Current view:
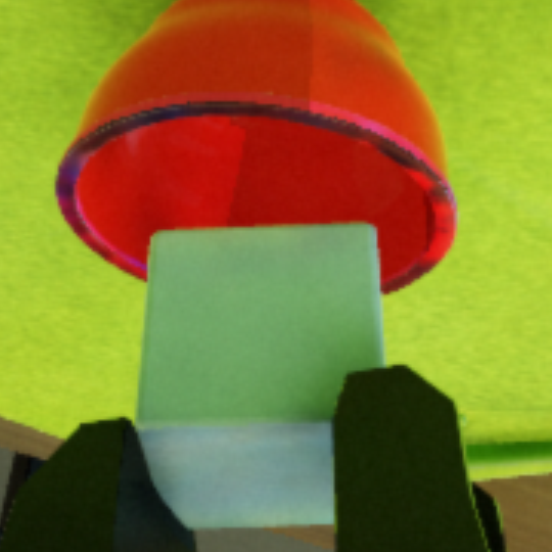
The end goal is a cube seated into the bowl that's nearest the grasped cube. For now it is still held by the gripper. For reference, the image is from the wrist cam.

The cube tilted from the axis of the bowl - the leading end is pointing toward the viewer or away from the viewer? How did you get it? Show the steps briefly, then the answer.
If it were straight, the cube would be seen about 63° from end-on
It's seen about 56° from end-on
Its tail end leans 63 - 56 = 7° toward the viewer, so its leading end points away from the viewer
So: away

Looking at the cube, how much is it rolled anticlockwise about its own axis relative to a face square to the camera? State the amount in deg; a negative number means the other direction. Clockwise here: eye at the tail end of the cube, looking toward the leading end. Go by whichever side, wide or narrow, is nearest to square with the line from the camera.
4

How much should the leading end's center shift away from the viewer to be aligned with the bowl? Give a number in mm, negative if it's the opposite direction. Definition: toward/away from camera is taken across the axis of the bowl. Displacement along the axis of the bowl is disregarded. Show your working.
Leading end at x=269, y=283, bowl at x=255, y=220
Gap along the axis ≈ 7.8 mm
Pushed straight in, it lands at x=276, y=223
Its miss has a component of 0.9 px away from the viewer
Scale that way ≈ 4.22 px/mm
Offset = 0.9 / 4.22 = 0.2 mm
So: -0.2

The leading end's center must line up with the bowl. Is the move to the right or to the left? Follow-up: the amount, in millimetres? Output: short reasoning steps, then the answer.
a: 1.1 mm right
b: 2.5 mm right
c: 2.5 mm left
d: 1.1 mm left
Leading end at x=269, y=283, bowl at x=255, y=220
Gap along the axis ≈ 7.8 mm
Pushed straight in, it lands at x=276, y=223
Its miss has a component of 21.1 px to the right
Scale that way ≈ 8.48 px/mm
Offset = 21.1 / 8.48 = 2.5 mm
So: c

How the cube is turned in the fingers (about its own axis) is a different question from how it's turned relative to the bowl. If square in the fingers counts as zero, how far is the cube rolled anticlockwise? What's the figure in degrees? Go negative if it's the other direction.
-14
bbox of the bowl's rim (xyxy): [75, 117, 436, 302]
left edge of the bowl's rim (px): x=75, y=199
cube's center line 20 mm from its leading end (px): x=268, y=447
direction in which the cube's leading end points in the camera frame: [-0.02, -0.72, 0.69]
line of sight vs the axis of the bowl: 60°
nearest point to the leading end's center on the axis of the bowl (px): x=247, y=279
